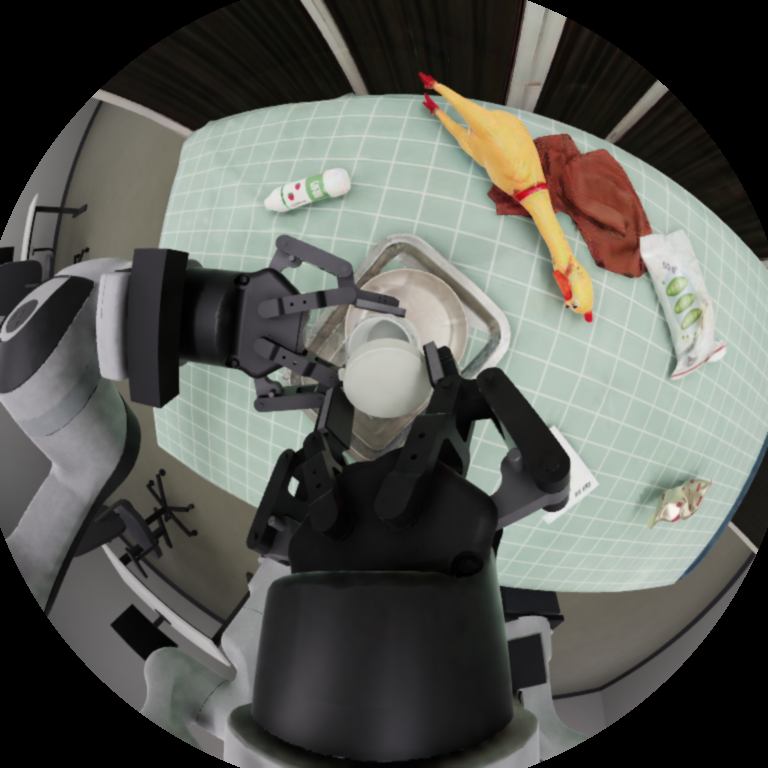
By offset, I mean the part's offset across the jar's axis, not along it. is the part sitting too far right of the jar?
yes
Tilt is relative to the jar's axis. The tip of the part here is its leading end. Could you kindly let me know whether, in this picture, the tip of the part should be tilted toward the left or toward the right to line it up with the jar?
The tip should be tilted toward the right.
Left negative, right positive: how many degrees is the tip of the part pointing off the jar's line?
-12°
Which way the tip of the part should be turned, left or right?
It should be turned to the right.
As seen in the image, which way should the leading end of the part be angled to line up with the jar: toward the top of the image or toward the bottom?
bottom
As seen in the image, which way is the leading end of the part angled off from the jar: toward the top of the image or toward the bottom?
top
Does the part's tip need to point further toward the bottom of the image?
Yes
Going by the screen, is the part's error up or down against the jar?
The error is down on the screen.
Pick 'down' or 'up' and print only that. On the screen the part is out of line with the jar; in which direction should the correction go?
up
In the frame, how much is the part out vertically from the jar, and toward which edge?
13.5 mm, toward the bottom edge
